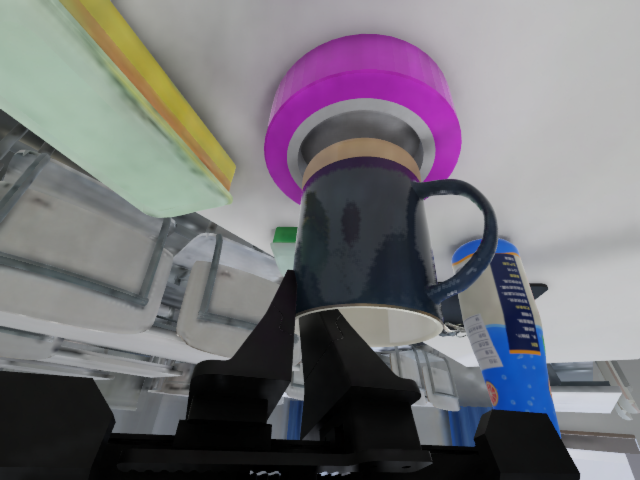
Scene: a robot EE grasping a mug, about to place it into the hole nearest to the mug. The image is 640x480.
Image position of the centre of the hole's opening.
(358, 164)
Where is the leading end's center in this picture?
(359, 179)
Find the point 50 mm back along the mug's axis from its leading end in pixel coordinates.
(361, 242)
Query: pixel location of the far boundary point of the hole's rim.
(359, 203)
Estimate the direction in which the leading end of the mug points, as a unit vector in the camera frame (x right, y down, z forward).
[0.05, -0.86, 0.51]
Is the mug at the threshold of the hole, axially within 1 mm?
No
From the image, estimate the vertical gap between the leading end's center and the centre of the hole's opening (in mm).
5 mm
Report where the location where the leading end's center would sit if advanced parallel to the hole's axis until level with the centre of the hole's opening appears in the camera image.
(359, 174)
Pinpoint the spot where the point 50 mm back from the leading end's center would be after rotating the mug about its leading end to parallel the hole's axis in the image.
(361, 241)
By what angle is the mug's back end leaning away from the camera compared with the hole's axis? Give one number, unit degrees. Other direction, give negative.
1
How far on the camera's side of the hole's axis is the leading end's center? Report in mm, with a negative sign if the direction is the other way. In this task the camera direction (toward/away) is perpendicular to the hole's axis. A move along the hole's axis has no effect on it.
-9
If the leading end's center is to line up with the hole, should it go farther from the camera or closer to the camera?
Closer
